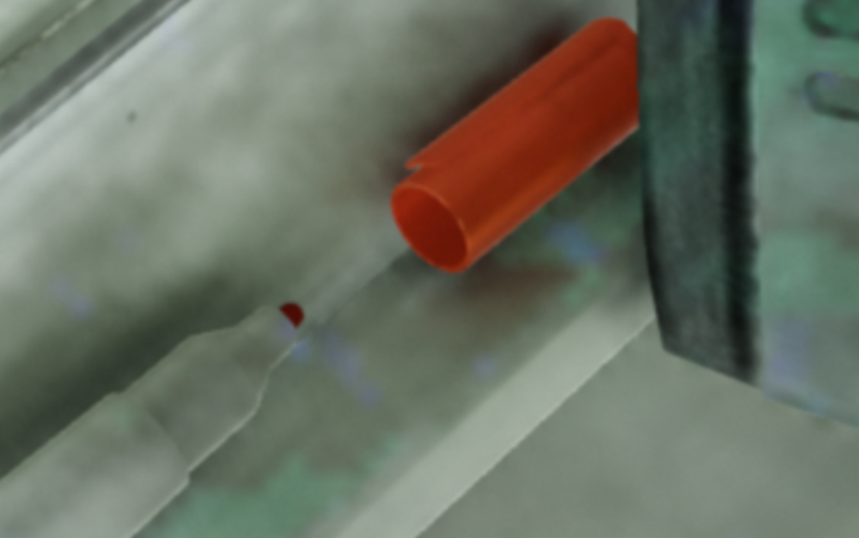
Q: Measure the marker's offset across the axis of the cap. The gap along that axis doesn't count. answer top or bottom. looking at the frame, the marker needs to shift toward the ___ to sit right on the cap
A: bottom

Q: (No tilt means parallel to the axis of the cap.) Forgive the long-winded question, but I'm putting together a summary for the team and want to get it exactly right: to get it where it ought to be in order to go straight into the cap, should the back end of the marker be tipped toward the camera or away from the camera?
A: Away

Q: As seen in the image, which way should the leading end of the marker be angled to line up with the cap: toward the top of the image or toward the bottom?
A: bottom

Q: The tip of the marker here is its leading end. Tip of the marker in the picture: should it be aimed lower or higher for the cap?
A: lower

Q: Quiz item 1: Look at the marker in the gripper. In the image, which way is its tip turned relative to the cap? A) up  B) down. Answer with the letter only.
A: A

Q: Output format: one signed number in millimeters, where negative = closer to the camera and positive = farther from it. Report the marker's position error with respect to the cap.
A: -2.1

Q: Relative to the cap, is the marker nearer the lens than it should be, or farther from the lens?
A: Nearer
